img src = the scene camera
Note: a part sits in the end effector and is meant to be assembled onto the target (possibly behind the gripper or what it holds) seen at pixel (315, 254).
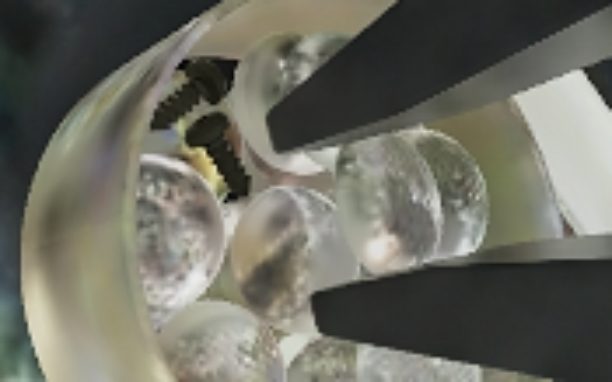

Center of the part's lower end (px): (378, 205)
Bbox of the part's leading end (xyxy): [332, 129, 421, 283]
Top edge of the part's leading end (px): (358, 129)
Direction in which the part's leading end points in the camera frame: [-0.75, 0.23, 0.62]
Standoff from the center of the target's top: 8.3 mm
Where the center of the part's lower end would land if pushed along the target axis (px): (328, 219)

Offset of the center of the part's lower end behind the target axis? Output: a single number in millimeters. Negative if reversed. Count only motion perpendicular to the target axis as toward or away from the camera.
2.7

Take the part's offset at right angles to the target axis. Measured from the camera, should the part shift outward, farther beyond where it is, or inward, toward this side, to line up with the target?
Inward

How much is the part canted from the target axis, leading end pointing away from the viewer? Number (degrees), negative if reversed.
-18
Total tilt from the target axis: 18 degrees
